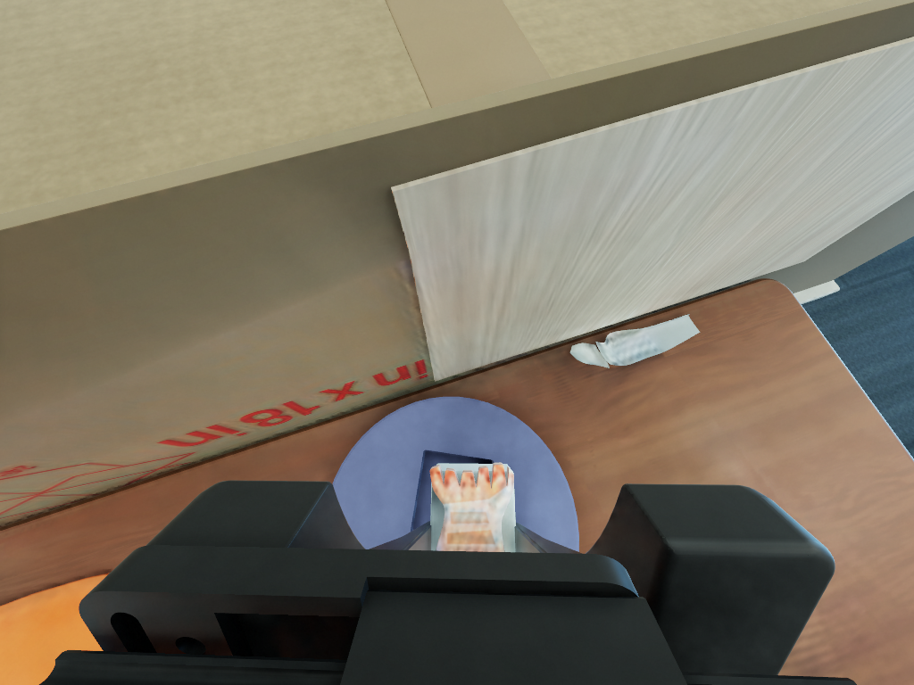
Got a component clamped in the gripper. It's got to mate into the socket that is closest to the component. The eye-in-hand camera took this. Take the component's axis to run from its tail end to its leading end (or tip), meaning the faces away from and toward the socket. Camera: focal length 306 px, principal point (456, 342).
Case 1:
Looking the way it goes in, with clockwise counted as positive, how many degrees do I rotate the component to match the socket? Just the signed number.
+8

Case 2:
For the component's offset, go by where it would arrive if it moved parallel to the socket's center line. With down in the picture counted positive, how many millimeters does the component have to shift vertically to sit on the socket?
-2.0 mm

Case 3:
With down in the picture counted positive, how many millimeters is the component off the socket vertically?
2.0 mm

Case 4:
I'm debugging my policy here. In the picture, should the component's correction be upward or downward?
Upward

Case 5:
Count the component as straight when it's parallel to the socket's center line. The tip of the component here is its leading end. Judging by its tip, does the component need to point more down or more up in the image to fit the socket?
down

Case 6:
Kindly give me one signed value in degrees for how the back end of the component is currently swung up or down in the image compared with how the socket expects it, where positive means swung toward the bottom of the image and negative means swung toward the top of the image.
+5°

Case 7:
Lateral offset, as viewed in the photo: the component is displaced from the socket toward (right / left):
Right

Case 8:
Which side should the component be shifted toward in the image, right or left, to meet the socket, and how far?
Left, 11.7 mm
